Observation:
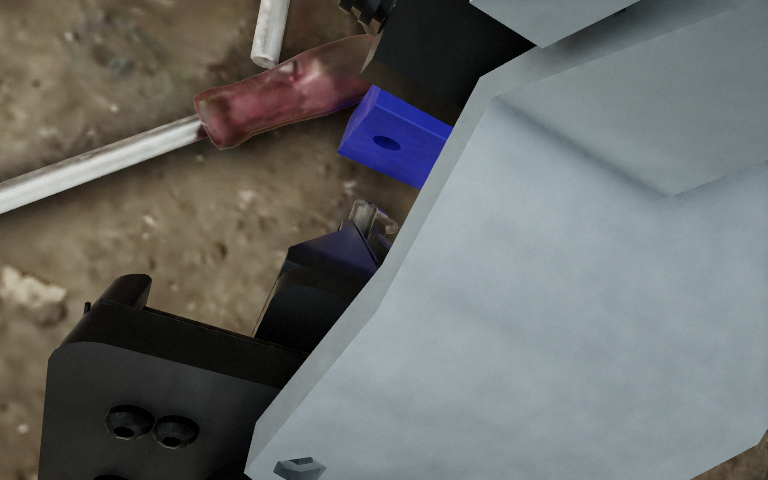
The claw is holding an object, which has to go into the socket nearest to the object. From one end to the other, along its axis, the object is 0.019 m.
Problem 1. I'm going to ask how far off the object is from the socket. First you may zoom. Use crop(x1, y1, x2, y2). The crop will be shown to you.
crop(300, 110, 440, 250)
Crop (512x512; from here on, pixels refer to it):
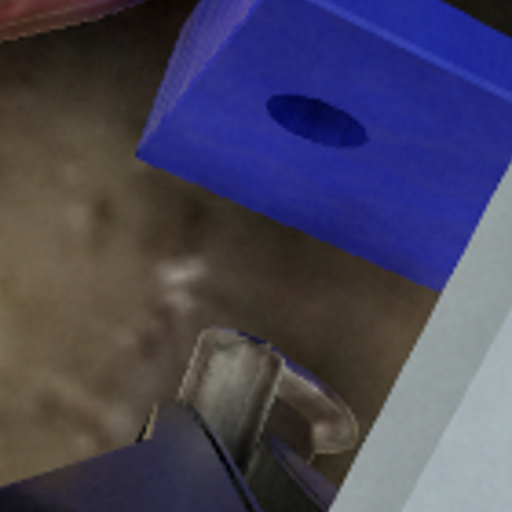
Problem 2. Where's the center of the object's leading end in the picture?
(245, 342)
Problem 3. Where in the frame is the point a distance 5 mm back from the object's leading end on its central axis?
(230, 384)
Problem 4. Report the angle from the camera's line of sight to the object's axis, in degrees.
76.5
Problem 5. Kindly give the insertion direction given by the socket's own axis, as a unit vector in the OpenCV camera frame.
[0.32, -0.94, 0.15]
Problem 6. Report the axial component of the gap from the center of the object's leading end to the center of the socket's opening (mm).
24.5
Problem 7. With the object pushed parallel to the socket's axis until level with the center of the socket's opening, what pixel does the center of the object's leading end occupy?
(314, 144)
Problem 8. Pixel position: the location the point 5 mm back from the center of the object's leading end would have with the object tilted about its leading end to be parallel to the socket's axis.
(230, 384)
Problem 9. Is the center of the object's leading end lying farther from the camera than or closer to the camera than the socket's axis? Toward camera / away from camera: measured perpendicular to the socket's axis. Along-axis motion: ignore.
farther
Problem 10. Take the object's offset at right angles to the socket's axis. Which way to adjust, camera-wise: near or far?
Near.
